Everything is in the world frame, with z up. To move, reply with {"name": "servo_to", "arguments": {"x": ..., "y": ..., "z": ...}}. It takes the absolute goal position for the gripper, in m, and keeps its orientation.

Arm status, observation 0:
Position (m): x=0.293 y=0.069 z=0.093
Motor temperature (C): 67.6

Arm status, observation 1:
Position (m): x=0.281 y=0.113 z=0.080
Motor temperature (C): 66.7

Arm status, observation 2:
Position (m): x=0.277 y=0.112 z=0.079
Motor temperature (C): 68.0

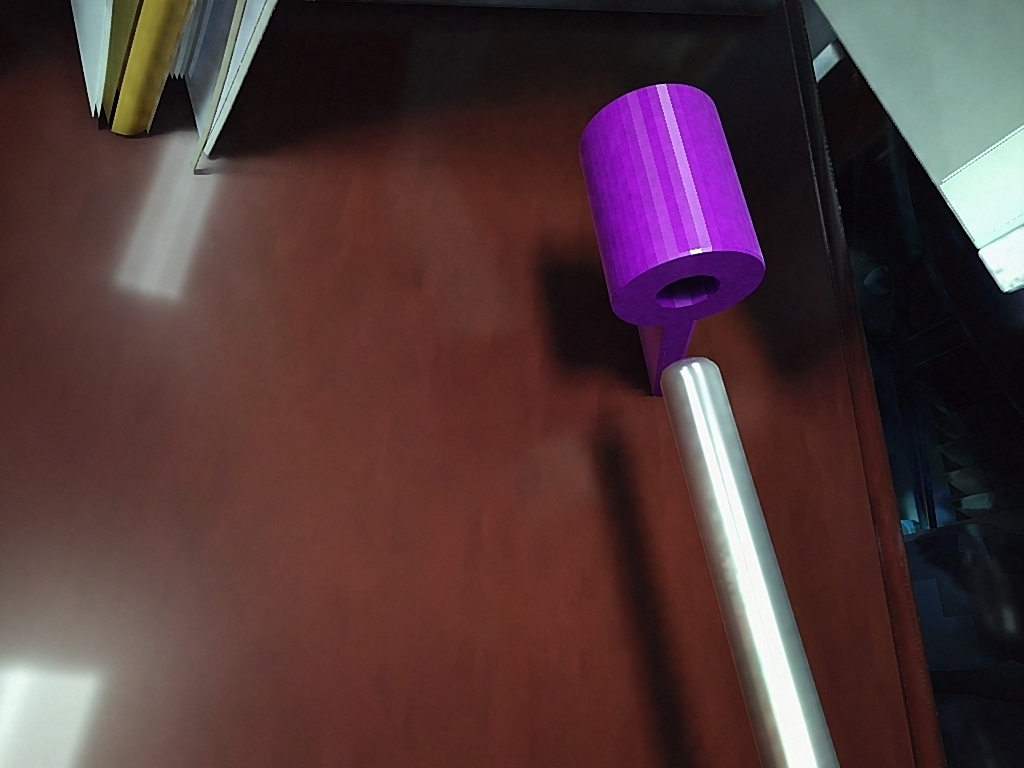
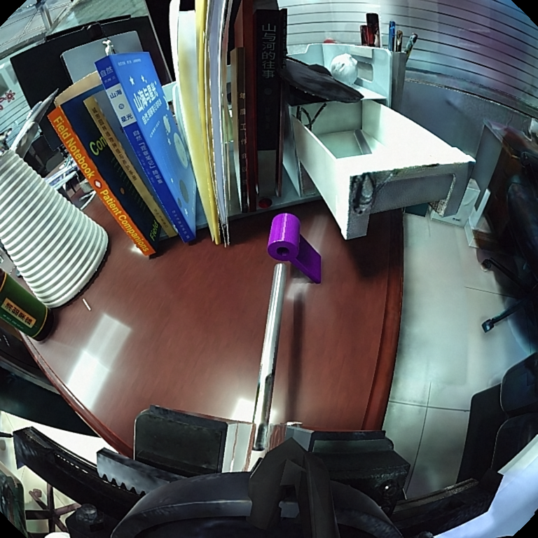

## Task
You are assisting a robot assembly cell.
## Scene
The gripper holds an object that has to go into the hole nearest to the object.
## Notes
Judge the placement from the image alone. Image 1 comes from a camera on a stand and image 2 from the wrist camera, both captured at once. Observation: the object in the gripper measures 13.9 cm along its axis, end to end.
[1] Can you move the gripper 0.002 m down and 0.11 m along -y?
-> {"name": "servo_to", "arguments": {"x": 0.277, "y": 0.002, "z": 0.077}}
